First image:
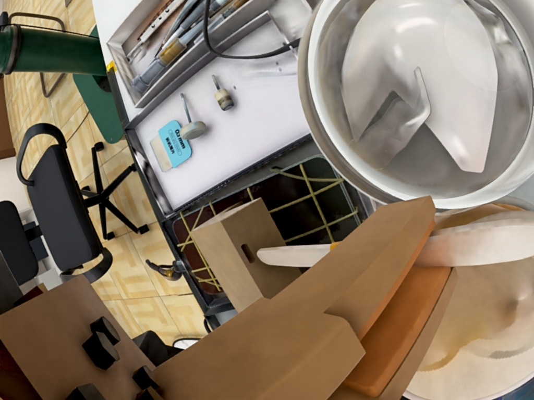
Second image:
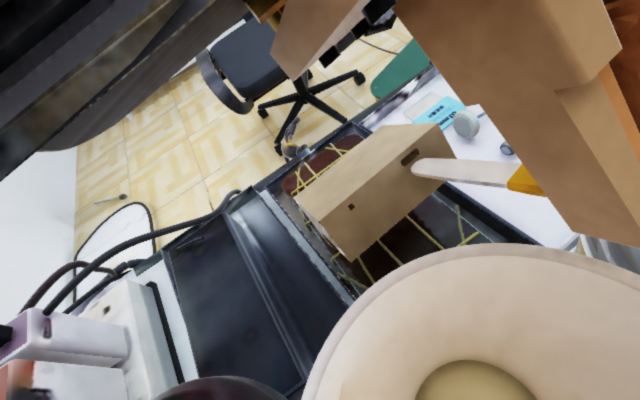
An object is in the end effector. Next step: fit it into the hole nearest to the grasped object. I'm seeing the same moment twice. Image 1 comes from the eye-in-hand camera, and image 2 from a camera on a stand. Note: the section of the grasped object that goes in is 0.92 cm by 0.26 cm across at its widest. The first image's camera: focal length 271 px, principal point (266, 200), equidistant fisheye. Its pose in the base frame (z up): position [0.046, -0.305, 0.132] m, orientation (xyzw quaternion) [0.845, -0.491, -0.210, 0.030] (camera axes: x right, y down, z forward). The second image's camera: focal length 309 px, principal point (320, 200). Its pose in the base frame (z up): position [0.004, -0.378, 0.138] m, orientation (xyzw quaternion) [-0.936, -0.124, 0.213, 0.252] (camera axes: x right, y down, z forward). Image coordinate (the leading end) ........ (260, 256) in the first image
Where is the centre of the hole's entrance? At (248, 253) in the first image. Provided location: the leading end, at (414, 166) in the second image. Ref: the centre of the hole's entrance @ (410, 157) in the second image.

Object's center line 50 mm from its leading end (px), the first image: (335, 254)
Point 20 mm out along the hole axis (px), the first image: (270, 251)
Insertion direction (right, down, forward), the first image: [-0.52, 0.20, 0.83]
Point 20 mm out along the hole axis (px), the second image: (439, 161)
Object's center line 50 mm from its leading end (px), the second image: (515, 175)
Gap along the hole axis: 5.7 mm
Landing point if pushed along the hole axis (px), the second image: (407, 165)
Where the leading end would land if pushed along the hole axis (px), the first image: (254, 256)

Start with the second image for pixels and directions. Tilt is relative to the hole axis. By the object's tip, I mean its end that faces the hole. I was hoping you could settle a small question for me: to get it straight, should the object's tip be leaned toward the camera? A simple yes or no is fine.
Yes

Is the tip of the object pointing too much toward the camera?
No

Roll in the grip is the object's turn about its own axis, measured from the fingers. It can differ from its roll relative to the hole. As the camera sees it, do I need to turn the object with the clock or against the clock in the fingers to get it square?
with

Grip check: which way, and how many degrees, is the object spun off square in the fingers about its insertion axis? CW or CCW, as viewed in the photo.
CCW 5°

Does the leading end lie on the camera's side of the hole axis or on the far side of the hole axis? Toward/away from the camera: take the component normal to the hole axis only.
Camera's side

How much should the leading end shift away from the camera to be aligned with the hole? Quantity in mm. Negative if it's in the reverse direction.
0.8

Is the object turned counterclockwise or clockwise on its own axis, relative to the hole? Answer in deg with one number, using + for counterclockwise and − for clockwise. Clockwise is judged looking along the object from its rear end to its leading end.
9

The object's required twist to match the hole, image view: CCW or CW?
CW

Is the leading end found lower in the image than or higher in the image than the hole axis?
Lower

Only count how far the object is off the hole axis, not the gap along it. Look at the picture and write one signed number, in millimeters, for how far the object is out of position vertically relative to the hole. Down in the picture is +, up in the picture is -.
+3.5 mm

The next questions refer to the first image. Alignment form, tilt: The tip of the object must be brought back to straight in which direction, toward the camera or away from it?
The tip must be brought back 3° toward the camera.

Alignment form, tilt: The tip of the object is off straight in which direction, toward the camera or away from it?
The tip is off straight by 3° away from the camera.

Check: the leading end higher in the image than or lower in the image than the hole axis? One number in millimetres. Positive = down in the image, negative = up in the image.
1.8

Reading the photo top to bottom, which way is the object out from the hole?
Toward the bottom
